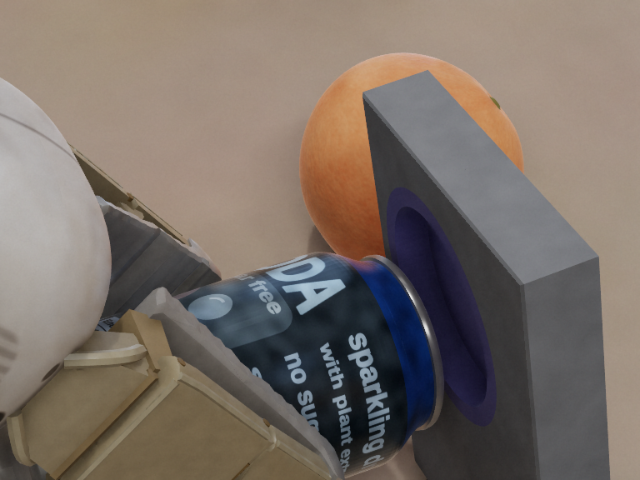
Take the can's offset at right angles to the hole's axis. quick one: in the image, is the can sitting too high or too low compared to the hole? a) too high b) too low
b
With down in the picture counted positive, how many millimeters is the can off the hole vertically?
5 mm
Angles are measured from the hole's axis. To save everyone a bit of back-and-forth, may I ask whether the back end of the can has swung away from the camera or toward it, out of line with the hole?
Toward
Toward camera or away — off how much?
35 mm away from the camera.
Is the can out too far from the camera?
Yes
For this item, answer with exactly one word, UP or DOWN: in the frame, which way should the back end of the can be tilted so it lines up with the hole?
DOWN
